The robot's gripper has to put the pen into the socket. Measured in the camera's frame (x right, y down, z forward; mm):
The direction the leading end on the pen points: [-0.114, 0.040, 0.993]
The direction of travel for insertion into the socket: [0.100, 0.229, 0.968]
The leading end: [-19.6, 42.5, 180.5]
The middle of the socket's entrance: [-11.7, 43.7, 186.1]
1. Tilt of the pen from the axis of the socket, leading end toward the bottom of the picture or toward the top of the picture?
up

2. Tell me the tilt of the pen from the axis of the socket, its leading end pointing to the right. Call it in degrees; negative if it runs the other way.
-12

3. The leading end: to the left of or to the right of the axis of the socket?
left
